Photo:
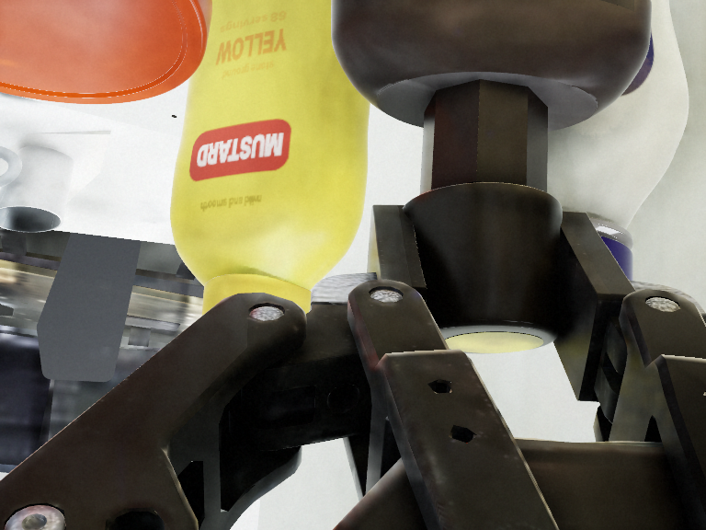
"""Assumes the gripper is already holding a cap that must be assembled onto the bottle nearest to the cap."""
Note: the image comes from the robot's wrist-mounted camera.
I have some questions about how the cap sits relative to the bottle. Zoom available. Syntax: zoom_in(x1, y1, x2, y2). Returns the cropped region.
zoom_in(320, 60, 600, 340)
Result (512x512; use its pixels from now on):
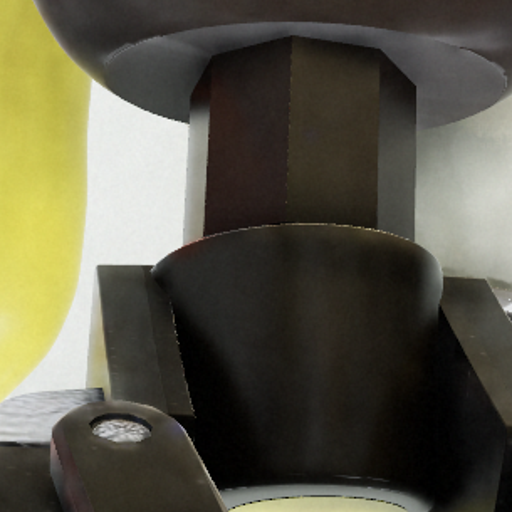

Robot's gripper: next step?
Swing the cap's rear end 3.2° left, pivoting on its leading end. Move the cap 6 mm farther from the camera. Then push it straight on.
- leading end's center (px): x=292, y=278
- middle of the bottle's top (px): x=296, y=265
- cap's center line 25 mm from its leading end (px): x=298, y=501
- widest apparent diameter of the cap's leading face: 294 px
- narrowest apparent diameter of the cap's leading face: 103 px
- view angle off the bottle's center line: 69.2°
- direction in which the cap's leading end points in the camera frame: [0.02, -0.96, 0.30]
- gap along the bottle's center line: 4 mm
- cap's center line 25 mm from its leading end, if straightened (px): x=285, y=501
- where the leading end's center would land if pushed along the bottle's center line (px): x=293, y=244
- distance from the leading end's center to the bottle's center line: 6 mm
